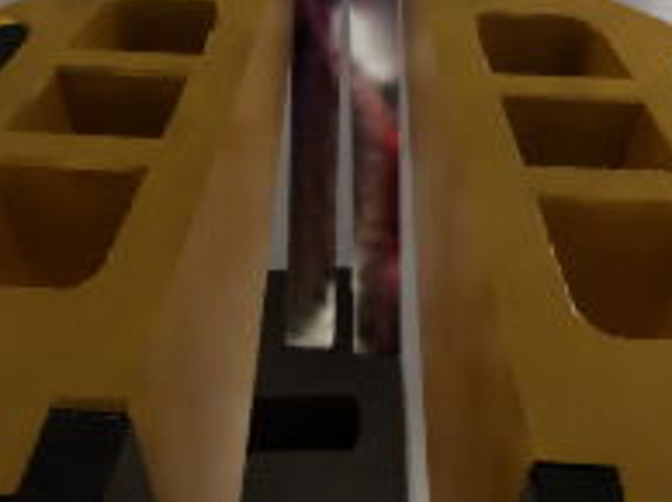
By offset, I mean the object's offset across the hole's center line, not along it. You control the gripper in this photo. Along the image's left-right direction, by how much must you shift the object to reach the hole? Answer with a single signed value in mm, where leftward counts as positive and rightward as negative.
+8.1 mm
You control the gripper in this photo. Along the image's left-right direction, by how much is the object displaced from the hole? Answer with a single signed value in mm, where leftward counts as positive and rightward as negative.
-8.1 mm
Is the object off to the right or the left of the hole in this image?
The right
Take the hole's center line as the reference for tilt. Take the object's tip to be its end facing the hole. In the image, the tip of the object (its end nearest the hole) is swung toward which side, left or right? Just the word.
left
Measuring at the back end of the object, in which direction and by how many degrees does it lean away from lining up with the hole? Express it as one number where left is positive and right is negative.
-5°
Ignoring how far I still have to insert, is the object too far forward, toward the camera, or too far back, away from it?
It's too far forward.
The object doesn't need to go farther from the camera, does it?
Yes, it does.
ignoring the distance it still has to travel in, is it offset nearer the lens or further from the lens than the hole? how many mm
nearer the lens, 1.0 mm
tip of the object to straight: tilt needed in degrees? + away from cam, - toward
+4°
